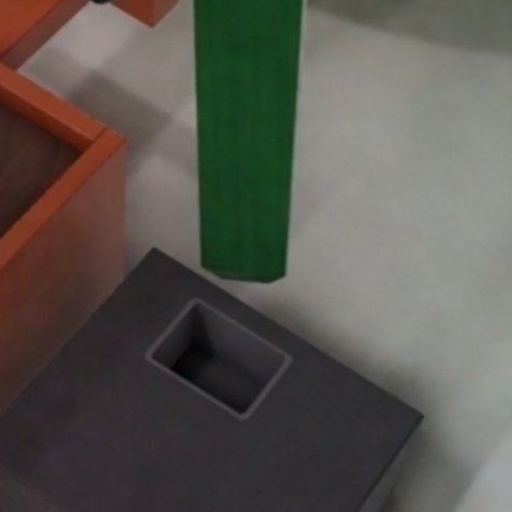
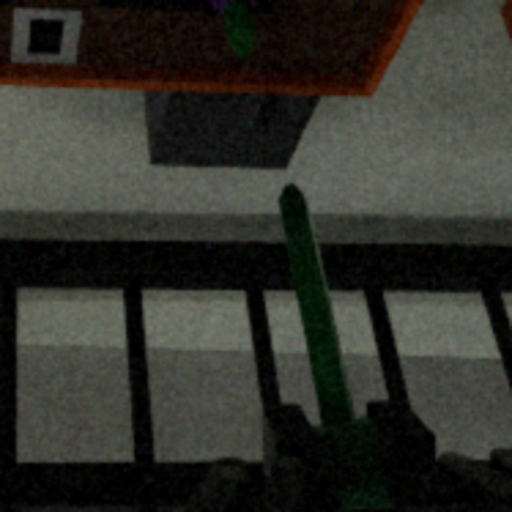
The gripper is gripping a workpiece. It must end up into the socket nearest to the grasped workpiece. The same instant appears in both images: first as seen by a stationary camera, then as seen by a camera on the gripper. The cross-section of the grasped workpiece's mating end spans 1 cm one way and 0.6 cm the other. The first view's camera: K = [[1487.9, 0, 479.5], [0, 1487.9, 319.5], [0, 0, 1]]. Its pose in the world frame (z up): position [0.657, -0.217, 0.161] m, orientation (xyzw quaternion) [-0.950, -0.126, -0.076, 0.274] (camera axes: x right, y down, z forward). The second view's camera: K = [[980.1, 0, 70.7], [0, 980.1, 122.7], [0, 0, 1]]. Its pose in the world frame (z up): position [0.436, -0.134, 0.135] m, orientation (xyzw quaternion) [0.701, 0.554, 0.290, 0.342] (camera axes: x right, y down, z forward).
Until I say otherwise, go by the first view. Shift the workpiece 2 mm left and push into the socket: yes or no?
No. Tilt the workpiece's back end 4 degrees right, pivoting on its leading end. Roll it 28 degrees clockwise, as seen from its back end. Then make that move, and slide it straight in.
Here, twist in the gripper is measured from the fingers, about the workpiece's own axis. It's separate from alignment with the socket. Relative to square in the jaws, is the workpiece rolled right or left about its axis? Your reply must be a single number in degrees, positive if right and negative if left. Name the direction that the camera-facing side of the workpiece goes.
20
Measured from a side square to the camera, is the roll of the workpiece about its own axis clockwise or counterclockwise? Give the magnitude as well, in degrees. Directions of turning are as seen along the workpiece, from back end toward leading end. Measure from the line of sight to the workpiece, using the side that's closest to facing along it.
6 degrees clockwise
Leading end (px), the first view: (246, 275)
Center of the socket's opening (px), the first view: (219, 357)
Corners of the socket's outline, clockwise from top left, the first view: (196, 301), (287, 358), (242, 415), (149, 357)
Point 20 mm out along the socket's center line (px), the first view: (230, 278)
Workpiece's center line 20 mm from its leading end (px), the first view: (248, 173)
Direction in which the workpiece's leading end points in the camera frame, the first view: [-0.14, 0.53, 0.84]
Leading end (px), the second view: (291, 190)
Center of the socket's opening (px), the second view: (279, 110)
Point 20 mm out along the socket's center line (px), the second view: (292, 175)
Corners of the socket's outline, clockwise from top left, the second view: (265, 91), (308, 92), (291, 127), (251, 126)
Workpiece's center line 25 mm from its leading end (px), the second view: (310, 279)
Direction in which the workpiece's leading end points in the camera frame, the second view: [-0.02, -0.75, 0.66]
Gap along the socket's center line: 23 mm
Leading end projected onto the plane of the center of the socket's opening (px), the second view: (277, 114)
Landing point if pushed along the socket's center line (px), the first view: (232, 366)
